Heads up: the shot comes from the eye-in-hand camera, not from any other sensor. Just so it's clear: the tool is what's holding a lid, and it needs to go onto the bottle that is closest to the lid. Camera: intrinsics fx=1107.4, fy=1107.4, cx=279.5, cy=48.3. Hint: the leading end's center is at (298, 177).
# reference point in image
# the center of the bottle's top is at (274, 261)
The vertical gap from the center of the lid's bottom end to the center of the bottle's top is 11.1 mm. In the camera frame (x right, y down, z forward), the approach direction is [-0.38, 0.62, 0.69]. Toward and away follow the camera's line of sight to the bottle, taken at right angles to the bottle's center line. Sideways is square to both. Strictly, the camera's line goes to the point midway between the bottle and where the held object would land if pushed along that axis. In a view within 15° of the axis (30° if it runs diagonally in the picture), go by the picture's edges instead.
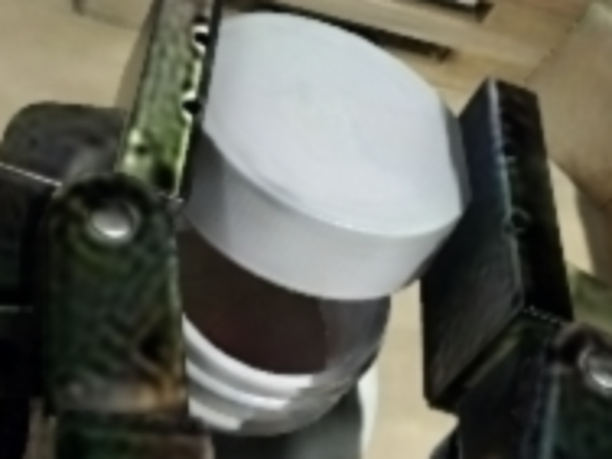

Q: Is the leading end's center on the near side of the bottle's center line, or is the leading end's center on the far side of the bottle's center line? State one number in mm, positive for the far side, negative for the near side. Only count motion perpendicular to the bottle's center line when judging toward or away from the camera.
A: 4
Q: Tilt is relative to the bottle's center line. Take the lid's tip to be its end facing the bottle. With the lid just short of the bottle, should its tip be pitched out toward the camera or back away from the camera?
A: Back away from the camera
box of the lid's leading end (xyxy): [150, 74, 437, 301]
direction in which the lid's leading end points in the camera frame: [-0.38, 0.76, 0.54]
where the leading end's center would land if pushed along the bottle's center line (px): (266, 221)
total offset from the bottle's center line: 6 mm
